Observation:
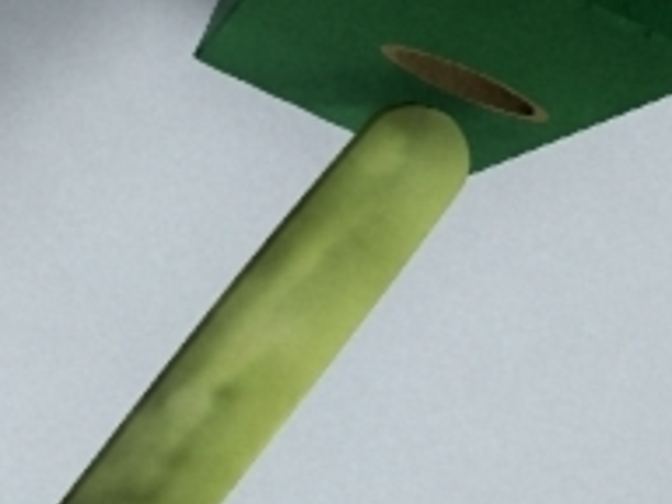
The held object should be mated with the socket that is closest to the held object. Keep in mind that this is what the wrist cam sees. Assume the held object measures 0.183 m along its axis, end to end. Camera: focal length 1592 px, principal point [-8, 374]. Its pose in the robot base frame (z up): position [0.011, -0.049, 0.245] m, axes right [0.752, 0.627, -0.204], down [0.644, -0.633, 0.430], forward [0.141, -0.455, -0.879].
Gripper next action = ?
Swing the held object's back end 13° right and 5° farther from the camera, pivoting on its leading end. Shift the held object 6.9 mm closer to the camera. Then push it straight in.
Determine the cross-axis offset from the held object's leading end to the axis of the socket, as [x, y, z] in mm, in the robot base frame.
[-1.7, 3.1, 5.9]
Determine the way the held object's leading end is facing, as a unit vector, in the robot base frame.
[-0.02, 0.85, -0.52]
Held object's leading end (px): [440, 122]
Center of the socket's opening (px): [464, 83]
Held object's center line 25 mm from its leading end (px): [302, 298]
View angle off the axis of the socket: 73°
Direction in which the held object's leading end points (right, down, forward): [0.62, -0.78, 0.07]
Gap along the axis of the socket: 2.9 mm
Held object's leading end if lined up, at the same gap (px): [452, 107]
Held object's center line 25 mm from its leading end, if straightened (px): [347, 327]
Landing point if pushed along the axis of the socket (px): [450, 98]
